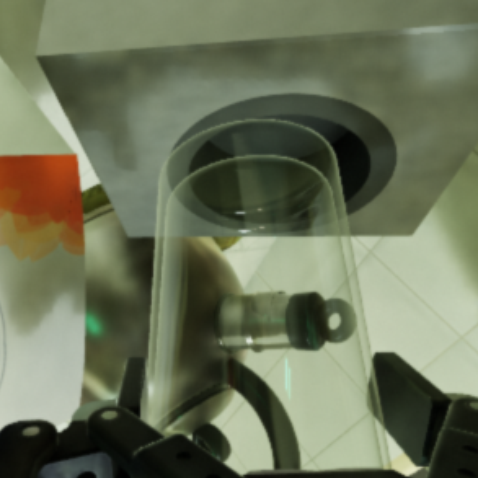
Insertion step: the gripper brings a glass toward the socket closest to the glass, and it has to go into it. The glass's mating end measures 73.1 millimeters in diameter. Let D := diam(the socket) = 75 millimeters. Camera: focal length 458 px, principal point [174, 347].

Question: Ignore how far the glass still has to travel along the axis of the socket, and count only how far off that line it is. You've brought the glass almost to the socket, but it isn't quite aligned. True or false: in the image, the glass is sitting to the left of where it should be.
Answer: True
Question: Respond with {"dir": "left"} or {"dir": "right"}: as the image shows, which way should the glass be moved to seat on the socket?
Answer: {"dir": "right"}
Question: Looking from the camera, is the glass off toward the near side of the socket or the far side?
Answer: Near side
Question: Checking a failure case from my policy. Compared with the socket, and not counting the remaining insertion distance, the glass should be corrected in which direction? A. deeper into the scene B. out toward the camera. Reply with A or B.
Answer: A
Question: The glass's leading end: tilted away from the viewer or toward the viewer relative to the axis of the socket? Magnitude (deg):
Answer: 4° toward
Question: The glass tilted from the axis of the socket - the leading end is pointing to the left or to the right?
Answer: Left
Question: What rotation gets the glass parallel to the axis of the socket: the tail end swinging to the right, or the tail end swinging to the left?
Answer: Left
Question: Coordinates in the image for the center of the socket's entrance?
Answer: [275, 179]
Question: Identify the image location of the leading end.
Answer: [244, 171]
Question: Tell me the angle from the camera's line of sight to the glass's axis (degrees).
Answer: 59
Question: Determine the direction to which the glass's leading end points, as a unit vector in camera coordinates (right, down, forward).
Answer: [-0.02, -0.98, 0.19]
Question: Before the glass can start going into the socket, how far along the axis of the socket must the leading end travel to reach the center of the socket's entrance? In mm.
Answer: 7 mm
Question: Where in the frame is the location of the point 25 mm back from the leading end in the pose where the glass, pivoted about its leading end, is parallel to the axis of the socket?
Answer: [242, 228]
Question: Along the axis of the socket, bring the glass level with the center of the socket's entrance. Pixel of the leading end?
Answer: [245, 157]
